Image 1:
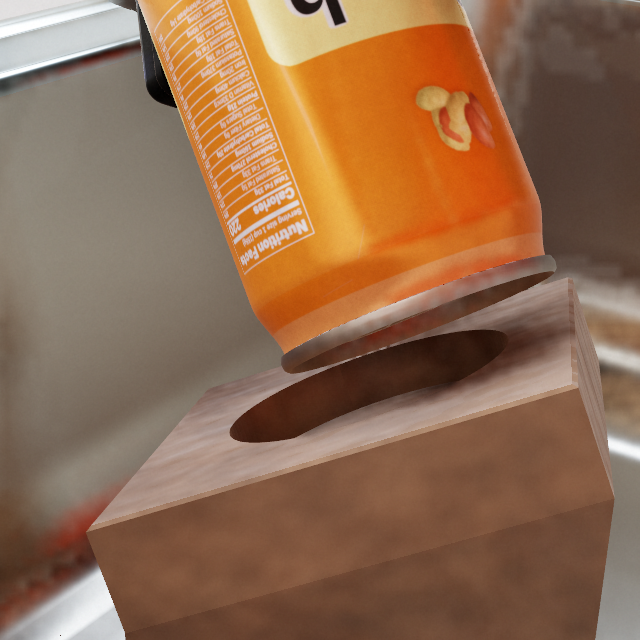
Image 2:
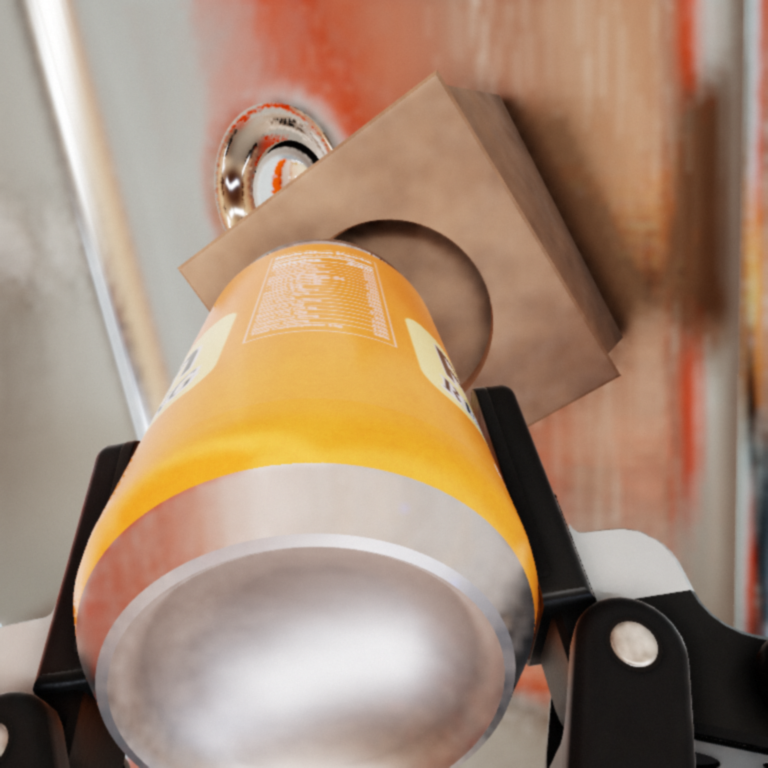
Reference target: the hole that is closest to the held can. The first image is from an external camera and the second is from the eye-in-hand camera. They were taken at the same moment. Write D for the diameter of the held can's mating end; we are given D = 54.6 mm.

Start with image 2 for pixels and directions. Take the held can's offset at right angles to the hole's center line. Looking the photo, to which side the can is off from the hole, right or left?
Left

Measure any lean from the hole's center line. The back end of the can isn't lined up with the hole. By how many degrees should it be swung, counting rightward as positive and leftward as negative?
-11°

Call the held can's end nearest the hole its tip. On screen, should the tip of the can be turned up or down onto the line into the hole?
down

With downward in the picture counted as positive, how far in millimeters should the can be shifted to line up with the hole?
-2 mm
